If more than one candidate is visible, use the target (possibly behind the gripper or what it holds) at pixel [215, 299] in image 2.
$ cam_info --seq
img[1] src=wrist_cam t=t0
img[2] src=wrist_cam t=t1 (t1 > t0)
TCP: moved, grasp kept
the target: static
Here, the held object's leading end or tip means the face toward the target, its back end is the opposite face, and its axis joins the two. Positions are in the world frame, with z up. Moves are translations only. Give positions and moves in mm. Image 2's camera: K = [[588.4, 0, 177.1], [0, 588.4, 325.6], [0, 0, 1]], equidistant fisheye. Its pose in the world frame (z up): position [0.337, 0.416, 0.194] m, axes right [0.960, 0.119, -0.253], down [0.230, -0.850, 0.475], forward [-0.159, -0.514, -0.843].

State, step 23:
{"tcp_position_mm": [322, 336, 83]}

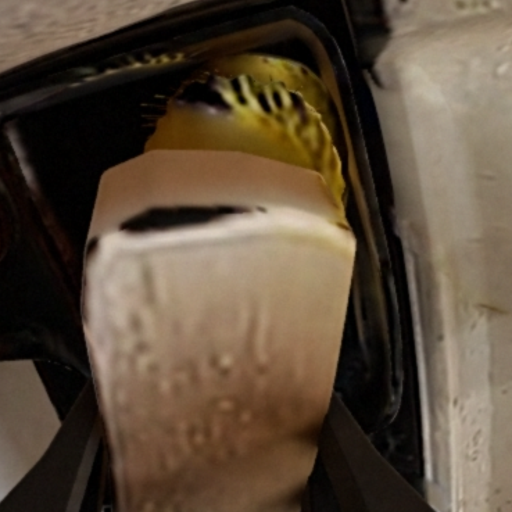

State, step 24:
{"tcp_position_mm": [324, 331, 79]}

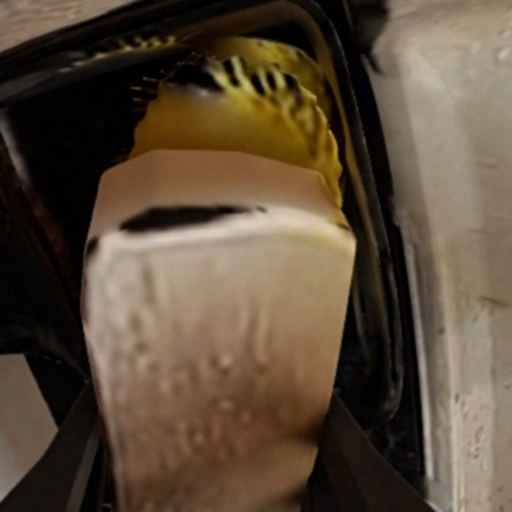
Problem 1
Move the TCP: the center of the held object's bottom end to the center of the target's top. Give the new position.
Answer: [323, 330, 62]

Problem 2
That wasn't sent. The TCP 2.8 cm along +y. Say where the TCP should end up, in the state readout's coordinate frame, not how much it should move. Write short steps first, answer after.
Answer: Now at [324, 331, 79]
Move by [0, 28, 0]
x: 324 + 0 = 324
y: 331 + 28 = 359
z: 79 + 0 = 79
Answer: [324, 359, 79]
